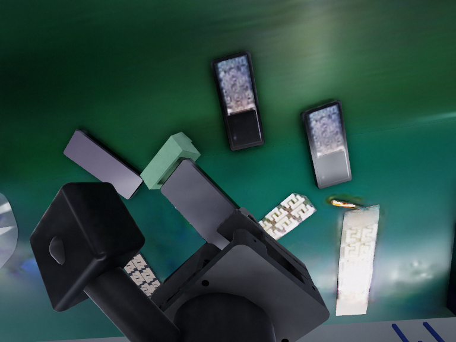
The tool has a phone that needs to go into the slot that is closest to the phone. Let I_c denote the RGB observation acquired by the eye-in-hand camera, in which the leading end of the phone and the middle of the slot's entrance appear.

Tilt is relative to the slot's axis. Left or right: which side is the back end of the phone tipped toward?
Right

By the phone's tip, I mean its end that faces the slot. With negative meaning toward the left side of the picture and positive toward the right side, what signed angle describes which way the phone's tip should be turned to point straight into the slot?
+7°

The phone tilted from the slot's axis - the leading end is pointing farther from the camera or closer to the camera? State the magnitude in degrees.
7 degrees closer

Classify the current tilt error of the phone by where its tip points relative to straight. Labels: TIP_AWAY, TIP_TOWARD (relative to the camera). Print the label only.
TIP_TOWARD

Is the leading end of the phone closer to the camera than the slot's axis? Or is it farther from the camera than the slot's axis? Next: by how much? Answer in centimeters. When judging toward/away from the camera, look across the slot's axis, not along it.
Unclear from this view: probably between 3.60 cm closer and 2.40 cm closer. A closer look or another angle would help.

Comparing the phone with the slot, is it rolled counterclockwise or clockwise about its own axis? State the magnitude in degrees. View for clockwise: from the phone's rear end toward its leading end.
1 degree clockwise

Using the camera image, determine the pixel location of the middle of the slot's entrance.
[171, 171]

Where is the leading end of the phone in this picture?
[173, 173]

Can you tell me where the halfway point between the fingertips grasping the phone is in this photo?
[229, 227]

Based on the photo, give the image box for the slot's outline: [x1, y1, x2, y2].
[156, 156, 186, 184]

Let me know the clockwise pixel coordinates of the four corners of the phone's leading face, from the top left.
[184, 156], [189, 157], [164, 187], [158, 189]

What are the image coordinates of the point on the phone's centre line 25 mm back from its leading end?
[188, 188]

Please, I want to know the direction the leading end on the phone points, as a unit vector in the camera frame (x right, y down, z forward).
[-0.71, -0.69, 0.17]

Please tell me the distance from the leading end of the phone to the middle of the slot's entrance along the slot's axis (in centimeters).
2.08

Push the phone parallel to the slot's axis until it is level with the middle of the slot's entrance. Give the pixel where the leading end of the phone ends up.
[164, 160]
